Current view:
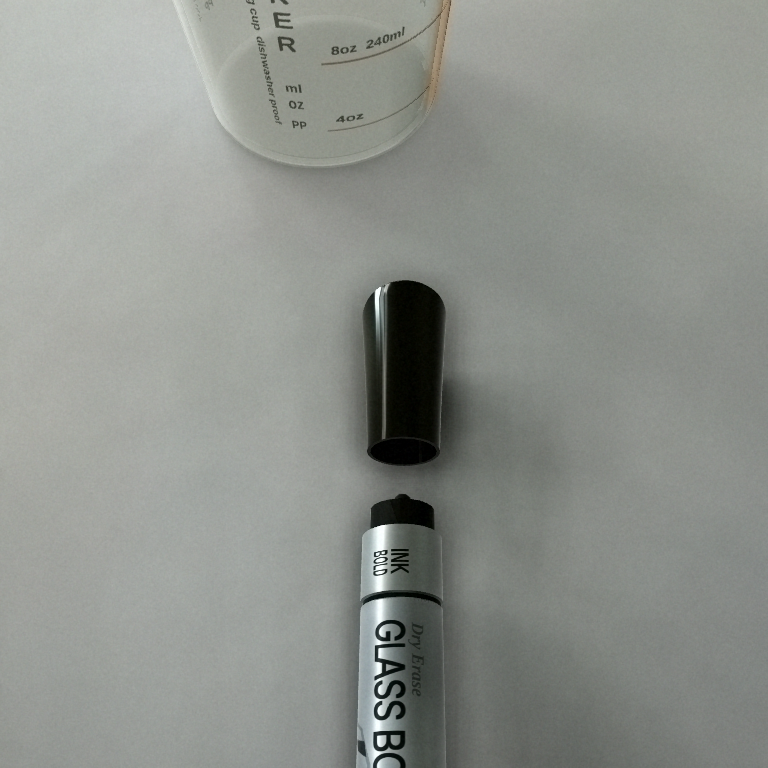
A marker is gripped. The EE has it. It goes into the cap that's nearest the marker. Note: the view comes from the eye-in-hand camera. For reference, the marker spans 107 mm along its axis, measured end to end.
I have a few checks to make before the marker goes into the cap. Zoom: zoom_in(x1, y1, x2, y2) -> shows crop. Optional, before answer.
zoom_in(210, 290, 630, 710)
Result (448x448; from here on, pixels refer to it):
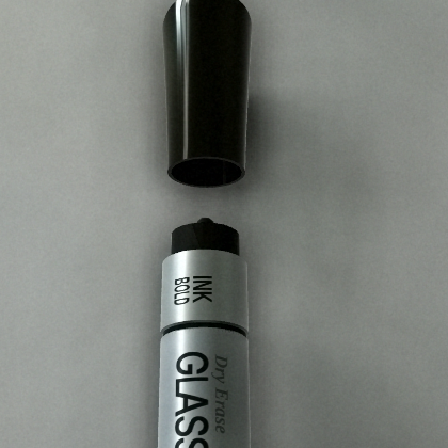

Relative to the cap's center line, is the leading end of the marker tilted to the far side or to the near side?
Far side

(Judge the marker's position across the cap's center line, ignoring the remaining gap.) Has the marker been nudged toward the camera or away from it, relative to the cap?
Toward it

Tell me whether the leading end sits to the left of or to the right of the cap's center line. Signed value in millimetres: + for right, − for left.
-0.2

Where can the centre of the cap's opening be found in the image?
[206, 172]

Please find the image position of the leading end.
[205, 217]

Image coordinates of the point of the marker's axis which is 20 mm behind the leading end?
[204, 317]

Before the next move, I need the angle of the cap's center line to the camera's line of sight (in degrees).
66.9 degrees

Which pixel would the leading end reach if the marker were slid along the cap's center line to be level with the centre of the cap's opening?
[205, 163]

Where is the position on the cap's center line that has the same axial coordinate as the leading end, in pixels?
[206, 225]
